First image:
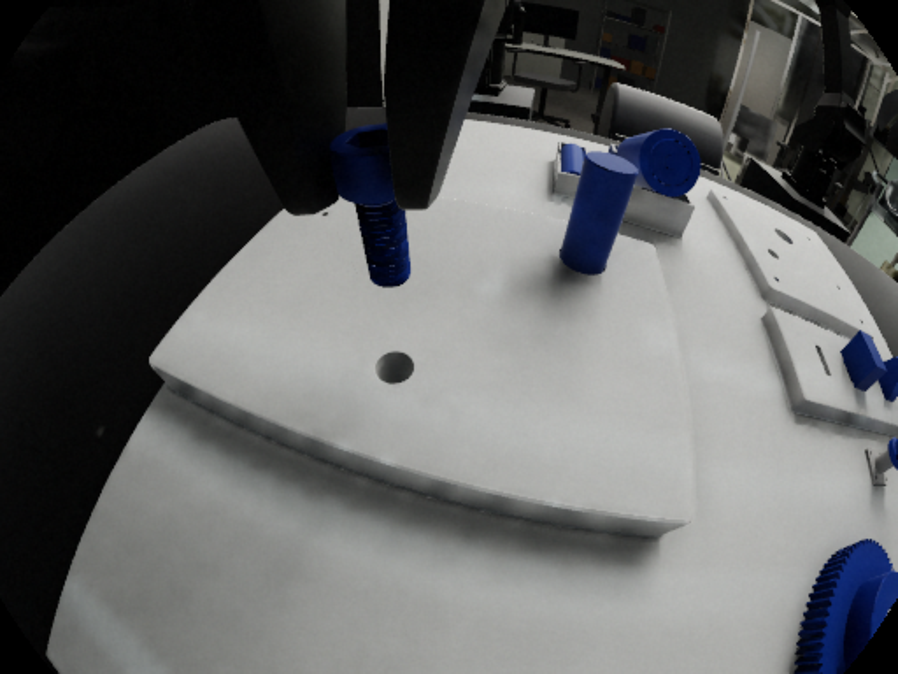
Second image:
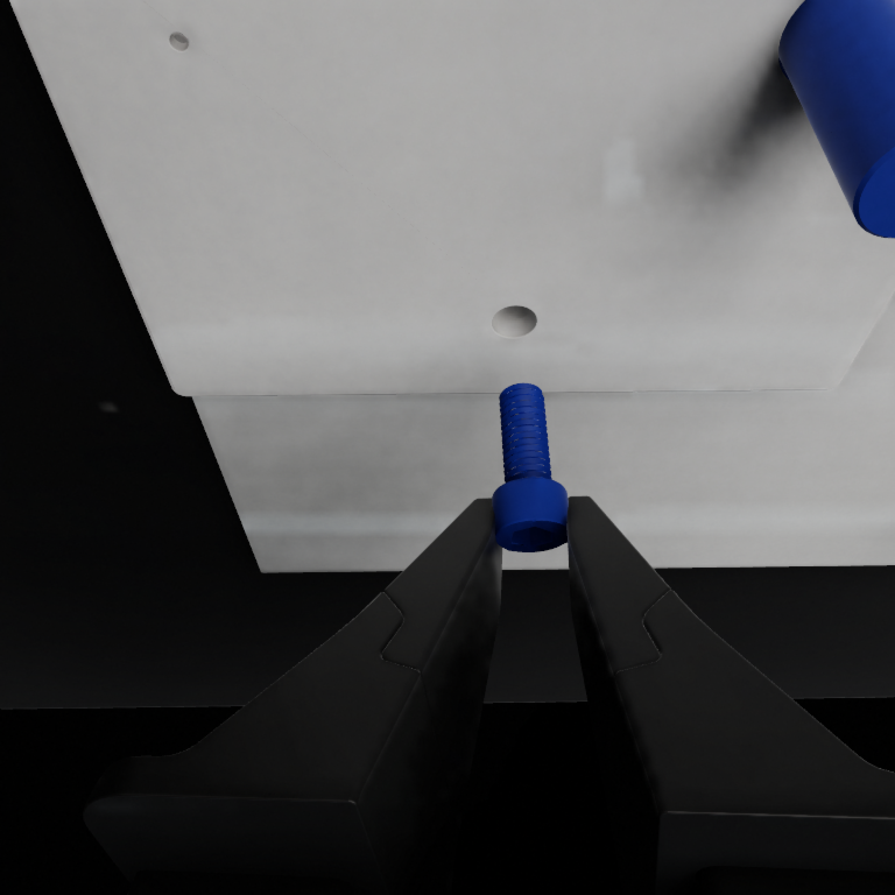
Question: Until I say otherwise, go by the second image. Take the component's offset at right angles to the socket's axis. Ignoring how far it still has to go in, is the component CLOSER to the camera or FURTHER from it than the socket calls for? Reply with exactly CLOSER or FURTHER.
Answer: CLOSER
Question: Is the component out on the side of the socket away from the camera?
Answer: No
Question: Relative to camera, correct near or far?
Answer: Far
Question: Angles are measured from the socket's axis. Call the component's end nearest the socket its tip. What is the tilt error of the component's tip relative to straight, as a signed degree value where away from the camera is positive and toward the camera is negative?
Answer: -4°
